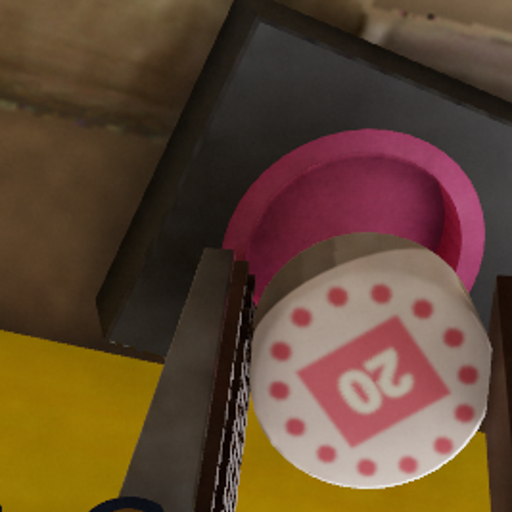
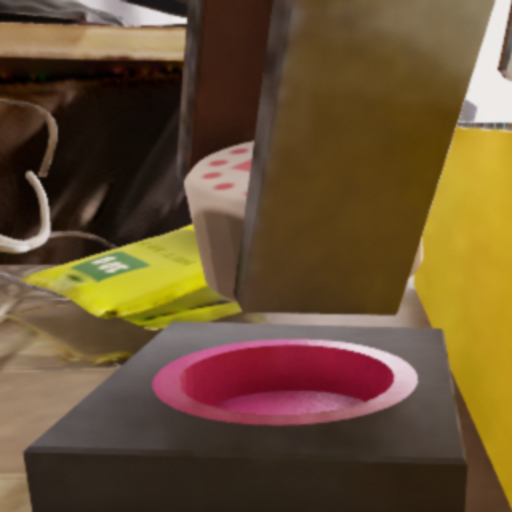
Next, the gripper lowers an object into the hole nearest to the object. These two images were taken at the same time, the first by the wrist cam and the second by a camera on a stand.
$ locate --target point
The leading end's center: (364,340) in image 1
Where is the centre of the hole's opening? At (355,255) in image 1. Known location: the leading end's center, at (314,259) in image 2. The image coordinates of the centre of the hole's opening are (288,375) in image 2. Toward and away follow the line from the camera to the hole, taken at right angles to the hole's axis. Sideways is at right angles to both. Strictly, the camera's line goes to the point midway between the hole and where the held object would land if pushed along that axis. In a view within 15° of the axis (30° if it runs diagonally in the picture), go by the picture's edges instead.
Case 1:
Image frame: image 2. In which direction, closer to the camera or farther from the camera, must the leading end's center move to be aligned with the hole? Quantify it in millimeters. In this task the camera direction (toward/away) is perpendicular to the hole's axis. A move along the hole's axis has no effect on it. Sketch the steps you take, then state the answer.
Image 2: leading end at (314,259), hole at (288,375)
Image 1: leading end at (364,340), hole at (355,255)
Let g be the gap along the axis, d the offset away from image 2's camera, and s the offset to the right in image 2
s ≈ 4.6 mm
In image 2 it looks 18.4 mm out along the axis: 0.95 g + 0.32 d - 0.01 s = 18.4
In image 1 it looks -4.9 mm across the axis (right is positive): 0.72 d - 0.7 s = -4.9
Solving: g = 20.2 mm, d = -2.3 mm
Answer: farther, 2.3 mm
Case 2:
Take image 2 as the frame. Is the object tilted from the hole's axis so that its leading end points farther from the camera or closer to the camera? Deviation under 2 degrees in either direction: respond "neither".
farther
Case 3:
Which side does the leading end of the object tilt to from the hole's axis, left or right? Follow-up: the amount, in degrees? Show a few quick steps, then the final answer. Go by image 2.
Leading end at (314,259)
10 mm back along its center line: (307,199)
If it were straight, that would be at (313,196)
The difference has a component of 6.3 px left
At about 6.52 px/mm, that's 6.3 / 6.52 = 1.0 mm
Its tail end leans asin(1.0 / 10) = 6° that way, so its leading end points right
Answer: right, 6 degrees
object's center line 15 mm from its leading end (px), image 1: (373,380)
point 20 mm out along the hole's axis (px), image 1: (388,317)
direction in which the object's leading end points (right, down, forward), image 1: [-0.09, -0.38, 0.92]
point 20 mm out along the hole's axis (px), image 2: (285,258)
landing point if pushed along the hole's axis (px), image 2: (315,379)
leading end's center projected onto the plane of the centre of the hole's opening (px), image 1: (333,277)
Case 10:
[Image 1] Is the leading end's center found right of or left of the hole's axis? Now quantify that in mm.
left, 4.8 mm
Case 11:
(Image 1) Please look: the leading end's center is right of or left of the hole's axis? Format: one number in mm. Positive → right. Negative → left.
-4.8
